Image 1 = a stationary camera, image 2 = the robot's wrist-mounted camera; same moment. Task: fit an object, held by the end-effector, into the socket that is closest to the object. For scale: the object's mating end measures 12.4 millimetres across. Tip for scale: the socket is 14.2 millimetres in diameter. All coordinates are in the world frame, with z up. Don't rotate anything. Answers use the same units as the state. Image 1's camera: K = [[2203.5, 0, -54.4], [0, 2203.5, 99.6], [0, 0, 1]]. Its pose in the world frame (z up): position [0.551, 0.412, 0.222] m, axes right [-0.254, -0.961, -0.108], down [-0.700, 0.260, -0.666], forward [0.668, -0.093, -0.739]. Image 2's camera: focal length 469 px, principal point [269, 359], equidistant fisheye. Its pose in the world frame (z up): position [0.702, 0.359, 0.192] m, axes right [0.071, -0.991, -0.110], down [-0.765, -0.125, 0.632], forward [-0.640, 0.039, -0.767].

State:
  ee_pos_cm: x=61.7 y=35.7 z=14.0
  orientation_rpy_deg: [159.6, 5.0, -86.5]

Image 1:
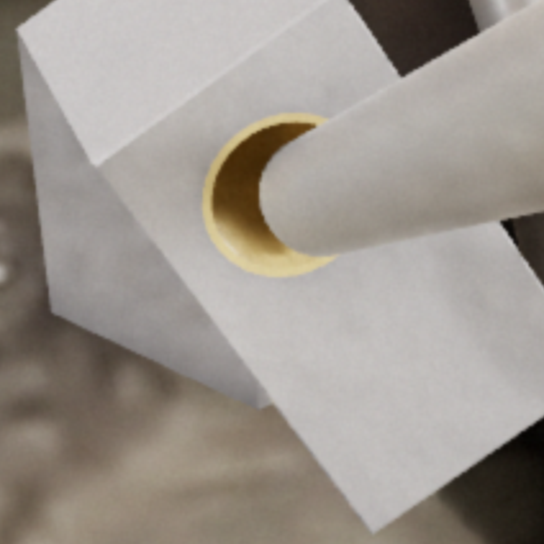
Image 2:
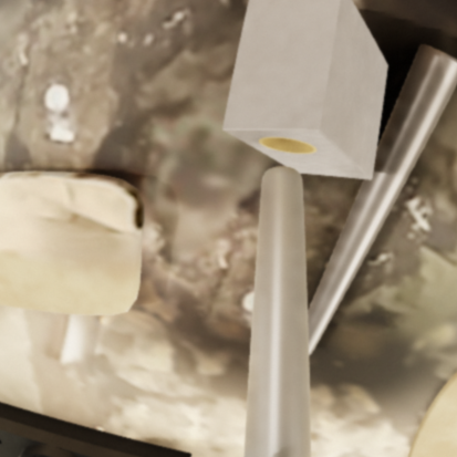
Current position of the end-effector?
x=61.7 y=35.7 z=14.0

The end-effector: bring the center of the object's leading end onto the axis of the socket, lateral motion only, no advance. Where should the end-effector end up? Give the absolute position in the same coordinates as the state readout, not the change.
x=61.5 y=35.7 z=13.7

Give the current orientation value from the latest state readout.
[159.6, 5.0, -86.5]
